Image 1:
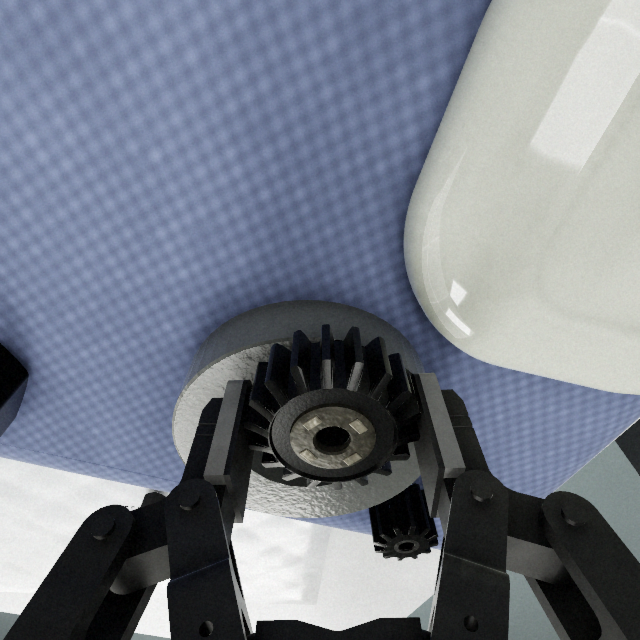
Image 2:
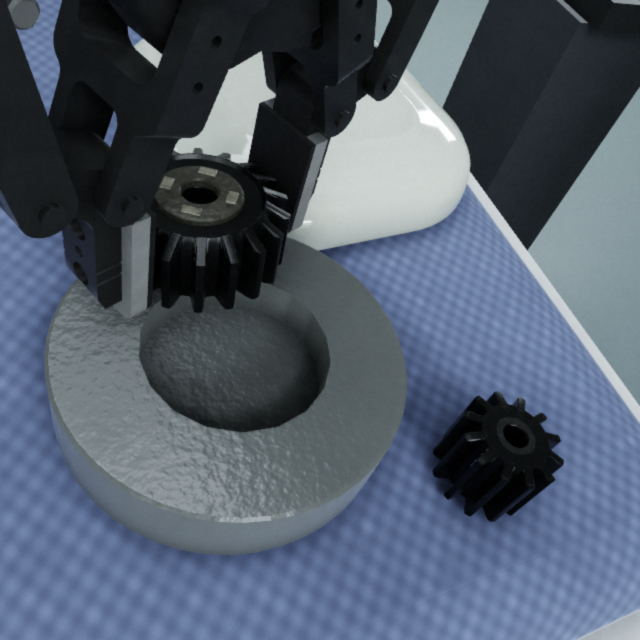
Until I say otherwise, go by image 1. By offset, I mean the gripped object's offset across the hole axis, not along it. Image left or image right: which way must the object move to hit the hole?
Image left

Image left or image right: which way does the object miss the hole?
Image right

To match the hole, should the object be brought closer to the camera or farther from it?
Farther

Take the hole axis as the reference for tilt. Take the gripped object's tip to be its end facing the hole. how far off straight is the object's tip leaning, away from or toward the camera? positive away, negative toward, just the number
+4°

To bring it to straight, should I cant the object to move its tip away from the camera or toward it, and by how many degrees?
Tip toward the camera, 4°

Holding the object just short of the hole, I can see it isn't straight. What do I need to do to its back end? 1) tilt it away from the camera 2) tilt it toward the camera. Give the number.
1
